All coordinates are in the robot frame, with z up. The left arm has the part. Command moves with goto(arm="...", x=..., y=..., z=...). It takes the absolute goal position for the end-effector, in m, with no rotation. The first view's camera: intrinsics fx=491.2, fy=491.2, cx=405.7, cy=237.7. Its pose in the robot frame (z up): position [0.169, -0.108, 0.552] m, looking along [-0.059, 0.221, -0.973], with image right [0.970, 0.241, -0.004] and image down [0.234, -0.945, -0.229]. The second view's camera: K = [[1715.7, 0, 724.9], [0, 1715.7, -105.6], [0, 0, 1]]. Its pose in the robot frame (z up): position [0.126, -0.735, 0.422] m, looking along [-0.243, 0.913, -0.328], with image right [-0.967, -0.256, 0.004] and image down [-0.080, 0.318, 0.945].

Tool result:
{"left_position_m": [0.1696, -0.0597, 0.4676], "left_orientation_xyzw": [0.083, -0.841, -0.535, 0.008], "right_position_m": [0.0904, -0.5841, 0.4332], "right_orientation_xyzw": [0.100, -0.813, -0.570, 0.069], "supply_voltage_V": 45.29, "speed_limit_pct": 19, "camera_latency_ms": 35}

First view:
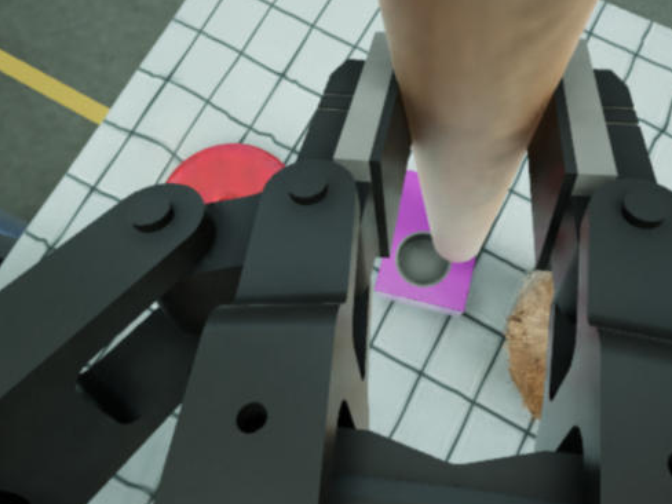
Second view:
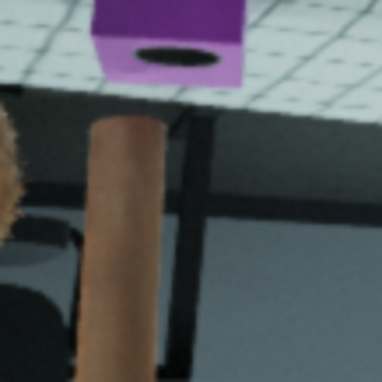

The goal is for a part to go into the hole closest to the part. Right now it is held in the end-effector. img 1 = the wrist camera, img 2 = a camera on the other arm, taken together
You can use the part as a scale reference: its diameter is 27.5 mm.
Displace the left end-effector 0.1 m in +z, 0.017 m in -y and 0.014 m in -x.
goto(arm="left", x=0.1556, y=-0.0767, z=0.5676)

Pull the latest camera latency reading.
35 ms
